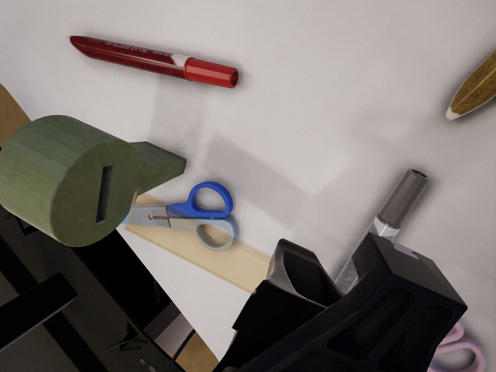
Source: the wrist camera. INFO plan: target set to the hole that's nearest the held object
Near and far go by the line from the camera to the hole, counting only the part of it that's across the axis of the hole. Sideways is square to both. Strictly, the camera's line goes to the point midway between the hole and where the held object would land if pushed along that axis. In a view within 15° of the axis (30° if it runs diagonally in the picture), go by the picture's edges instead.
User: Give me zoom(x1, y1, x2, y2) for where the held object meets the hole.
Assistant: zoom(60, 30, 340, 310)
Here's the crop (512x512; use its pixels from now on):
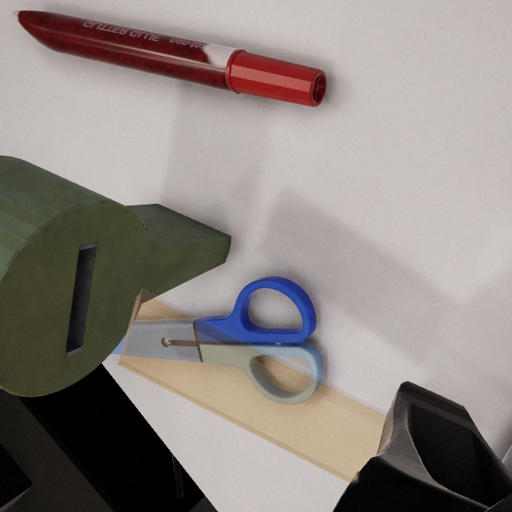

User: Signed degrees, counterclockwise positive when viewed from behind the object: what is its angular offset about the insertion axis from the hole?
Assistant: +4

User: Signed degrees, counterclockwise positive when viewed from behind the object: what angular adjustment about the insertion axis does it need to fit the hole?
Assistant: -4

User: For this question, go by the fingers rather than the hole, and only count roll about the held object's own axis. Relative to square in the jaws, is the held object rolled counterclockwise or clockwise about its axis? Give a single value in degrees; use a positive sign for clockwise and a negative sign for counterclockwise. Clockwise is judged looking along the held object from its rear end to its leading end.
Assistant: -4

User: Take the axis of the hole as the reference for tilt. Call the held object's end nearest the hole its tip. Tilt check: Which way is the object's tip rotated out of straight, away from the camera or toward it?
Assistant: The tip is rotated 13° toward the camera.

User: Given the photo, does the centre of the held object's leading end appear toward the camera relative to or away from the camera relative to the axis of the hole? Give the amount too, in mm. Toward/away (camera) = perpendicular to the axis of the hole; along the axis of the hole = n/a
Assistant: away, 13.4 mm

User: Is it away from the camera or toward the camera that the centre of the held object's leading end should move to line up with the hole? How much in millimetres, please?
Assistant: toward, 13.4 mm

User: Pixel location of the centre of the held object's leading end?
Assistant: x=129, y=327

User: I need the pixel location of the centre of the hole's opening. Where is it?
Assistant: x=80, y=301

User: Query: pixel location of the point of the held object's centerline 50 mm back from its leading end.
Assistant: x=277, y=402

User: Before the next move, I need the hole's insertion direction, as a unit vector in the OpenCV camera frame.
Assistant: [-0.88, -0.39, 0.26]

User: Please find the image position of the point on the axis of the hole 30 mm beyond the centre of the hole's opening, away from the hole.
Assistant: x=165, y=345

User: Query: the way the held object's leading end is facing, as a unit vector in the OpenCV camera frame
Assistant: [-0.89, -0.45, 0.04]

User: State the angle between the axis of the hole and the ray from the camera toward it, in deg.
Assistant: 54°

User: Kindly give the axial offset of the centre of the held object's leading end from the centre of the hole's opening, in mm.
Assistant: 9.3 mm

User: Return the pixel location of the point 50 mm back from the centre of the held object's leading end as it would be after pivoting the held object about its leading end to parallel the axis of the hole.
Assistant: x=270, y=401

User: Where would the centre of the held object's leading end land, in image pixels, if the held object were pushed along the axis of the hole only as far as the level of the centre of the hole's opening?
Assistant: x=105, y=314
